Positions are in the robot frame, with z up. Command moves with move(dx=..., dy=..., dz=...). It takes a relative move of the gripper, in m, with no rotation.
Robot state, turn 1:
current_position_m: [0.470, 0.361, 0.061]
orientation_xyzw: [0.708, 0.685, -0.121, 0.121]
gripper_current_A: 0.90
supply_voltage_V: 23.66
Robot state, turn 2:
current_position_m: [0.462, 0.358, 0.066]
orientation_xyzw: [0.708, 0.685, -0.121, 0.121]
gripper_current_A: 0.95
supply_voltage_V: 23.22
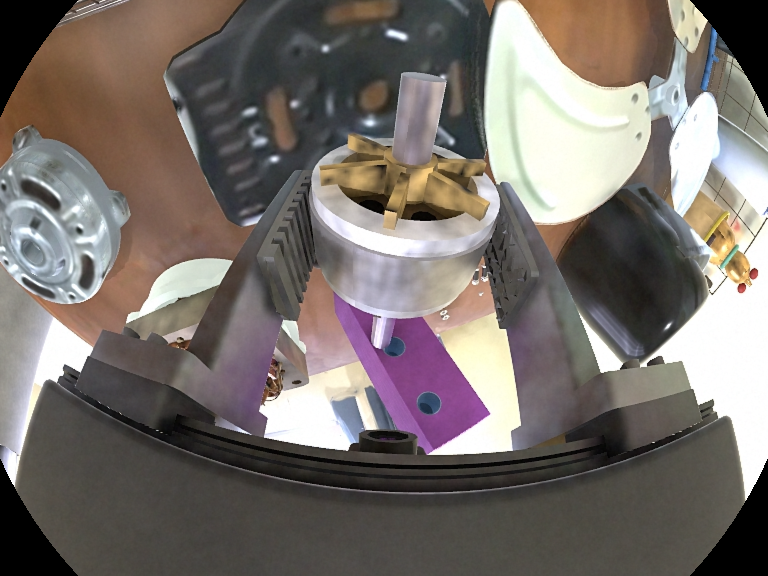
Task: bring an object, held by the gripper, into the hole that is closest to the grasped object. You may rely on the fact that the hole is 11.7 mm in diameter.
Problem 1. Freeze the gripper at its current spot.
move(dx=0.000, dy=0.000, dz=0.000)
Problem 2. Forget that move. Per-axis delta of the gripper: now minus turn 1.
[-0.008, -0.003, 0.005]
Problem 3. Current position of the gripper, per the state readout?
[0.462, 0.358, 0.066]
